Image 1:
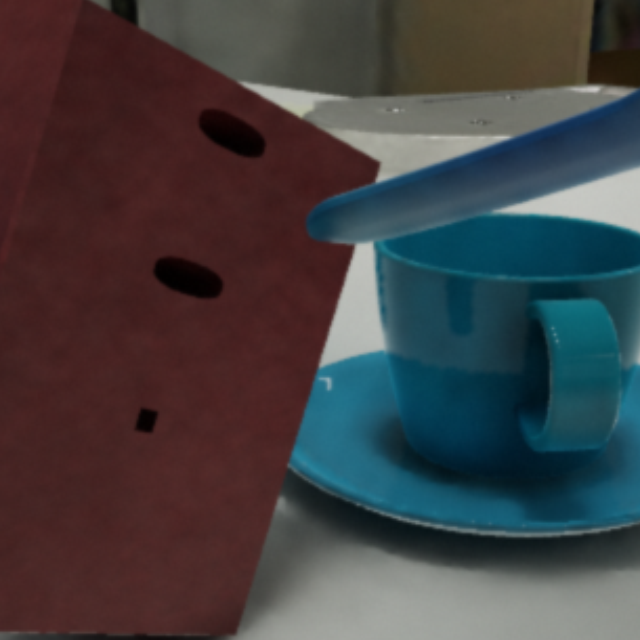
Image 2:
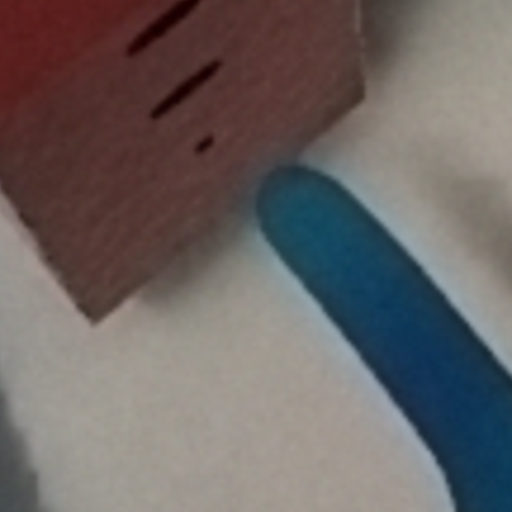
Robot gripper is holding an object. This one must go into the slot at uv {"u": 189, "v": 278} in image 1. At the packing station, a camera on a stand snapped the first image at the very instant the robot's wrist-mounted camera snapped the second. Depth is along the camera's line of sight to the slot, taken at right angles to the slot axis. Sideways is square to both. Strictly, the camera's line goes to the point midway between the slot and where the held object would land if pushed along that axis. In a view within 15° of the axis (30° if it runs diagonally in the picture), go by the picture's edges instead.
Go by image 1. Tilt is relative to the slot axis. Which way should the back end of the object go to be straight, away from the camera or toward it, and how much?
Away from the camera, 4.5 degrees.
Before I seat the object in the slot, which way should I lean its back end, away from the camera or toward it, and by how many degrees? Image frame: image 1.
Away from the camera, by 4.5 degrees.
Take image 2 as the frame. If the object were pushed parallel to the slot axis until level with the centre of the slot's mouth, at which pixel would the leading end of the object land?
[169, 65]
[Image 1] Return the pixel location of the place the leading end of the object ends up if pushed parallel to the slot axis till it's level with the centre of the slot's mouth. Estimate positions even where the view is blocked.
[203, 208]
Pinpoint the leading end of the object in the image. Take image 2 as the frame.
[273, 176]
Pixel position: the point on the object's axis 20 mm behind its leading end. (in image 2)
[358, 277]
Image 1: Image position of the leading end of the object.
[316, 232]
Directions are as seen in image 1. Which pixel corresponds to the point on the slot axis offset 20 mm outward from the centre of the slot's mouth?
[294, 306]
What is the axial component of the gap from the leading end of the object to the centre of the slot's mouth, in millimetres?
21.1
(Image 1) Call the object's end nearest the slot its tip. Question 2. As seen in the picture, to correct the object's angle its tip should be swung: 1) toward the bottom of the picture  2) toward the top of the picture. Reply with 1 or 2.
2
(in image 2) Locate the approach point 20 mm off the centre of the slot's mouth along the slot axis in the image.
[281, 190]
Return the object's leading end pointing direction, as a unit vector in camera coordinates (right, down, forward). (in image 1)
[-0.72, 0.11, 0.68]
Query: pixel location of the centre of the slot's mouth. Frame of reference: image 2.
[186, 88]
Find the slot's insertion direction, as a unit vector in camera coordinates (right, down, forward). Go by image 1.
[-0.74, -0.26, 0.63]
